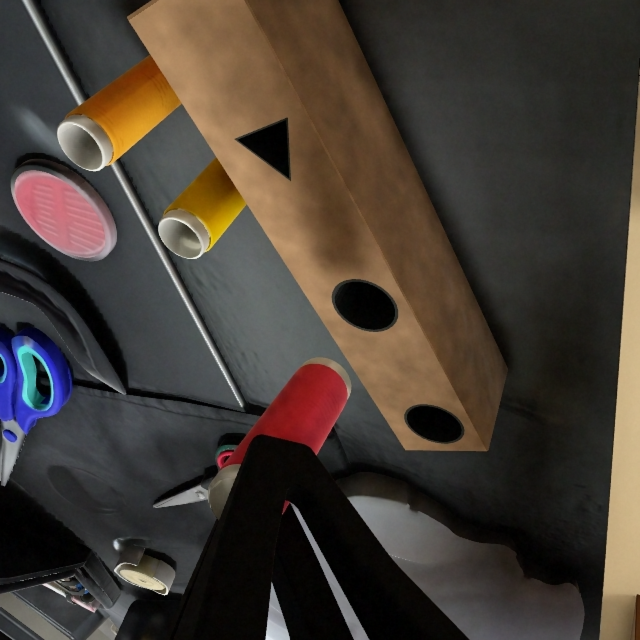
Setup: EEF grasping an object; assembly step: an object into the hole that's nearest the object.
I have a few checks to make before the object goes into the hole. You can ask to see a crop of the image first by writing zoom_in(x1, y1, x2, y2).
zoom_in(200, 230, 470, 500)
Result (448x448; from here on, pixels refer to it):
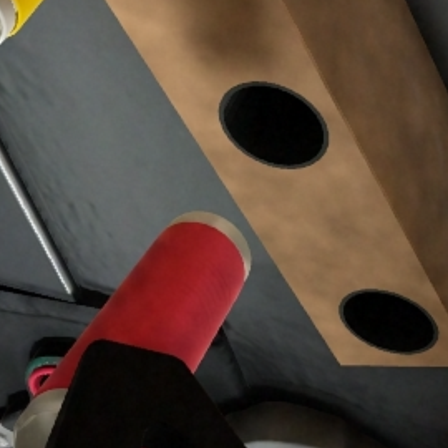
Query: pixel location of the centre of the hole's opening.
(272, 126)
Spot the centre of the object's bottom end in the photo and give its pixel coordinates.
(206, 252)
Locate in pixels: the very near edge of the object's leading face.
(225, 217)
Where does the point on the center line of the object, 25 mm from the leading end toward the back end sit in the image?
(156, 327)
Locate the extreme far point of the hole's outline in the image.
(257, 157)
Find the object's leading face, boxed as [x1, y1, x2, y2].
[163, 210, 251, 292]
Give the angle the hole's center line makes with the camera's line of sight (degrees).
47°
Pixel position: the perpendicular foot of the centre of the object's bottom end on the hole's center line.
(209, 253)
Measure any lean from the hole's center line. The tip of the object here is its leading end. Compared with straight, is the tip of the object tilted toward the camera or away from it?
The tip is tilted 21° away from the camera.
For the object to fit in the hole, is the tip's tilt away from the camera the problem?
Yes
